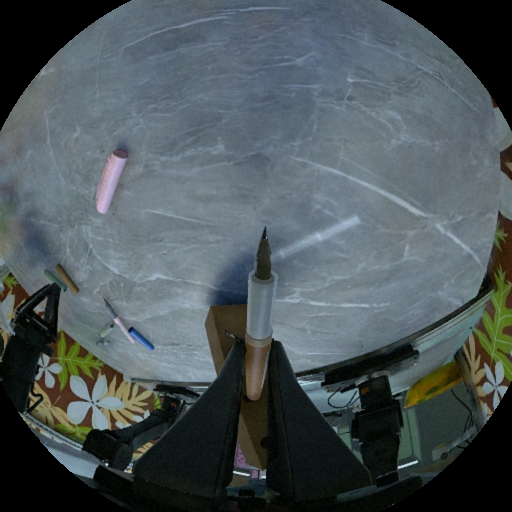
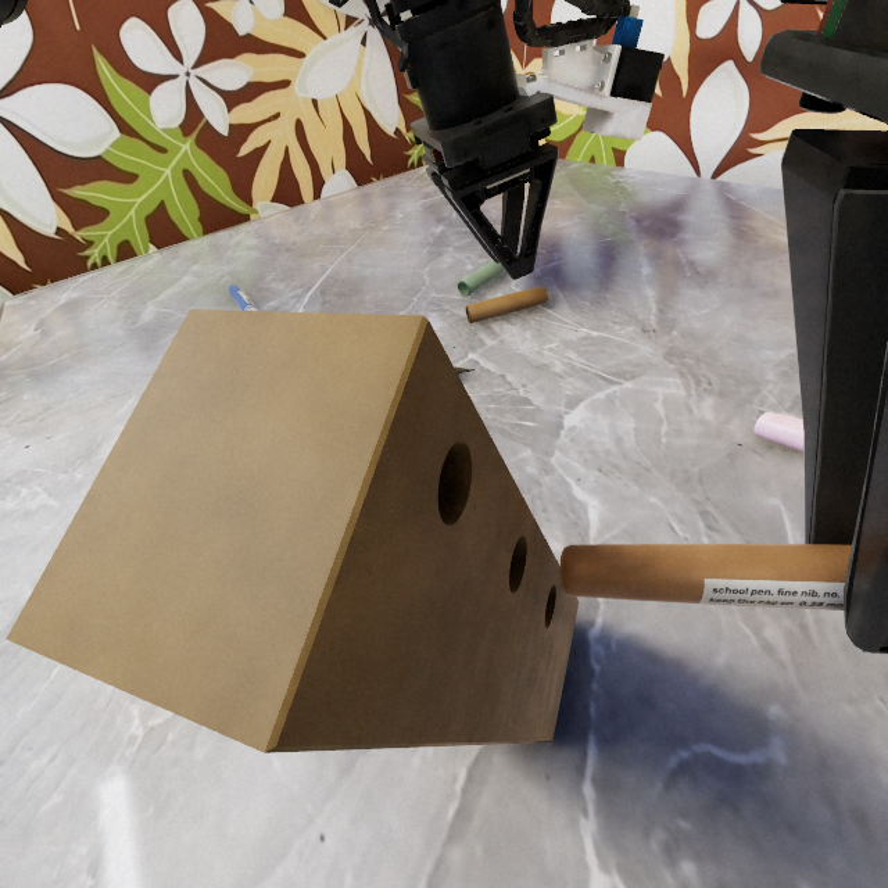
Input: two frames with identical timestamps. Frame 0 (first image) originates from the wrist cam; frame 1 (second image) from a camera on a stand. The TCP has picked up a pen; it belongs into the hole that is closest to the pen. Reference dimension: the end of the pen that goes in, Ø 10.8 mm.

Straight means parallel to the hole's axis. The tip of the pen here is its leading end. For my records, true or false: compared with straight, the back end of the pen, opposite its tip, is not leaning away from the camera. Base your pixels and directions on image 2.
False

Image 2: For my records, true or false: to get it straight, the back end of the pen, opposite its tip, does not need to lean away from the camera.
True

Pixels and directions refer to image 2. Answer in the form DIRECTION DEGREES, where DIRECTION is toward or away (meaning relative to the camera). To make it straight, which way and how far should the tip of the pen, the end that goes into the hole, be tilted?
away 18

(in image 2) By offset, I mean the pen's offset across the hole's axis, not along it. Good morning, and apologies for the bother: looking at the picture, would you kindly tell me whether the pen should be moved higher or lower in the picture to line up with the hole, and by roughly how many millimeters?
Lower, by 1 mm

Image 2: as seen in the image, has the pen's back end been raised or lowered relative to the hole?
it's been raised.

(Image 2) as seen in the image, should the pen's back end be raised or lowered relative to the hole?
it should be lowered.
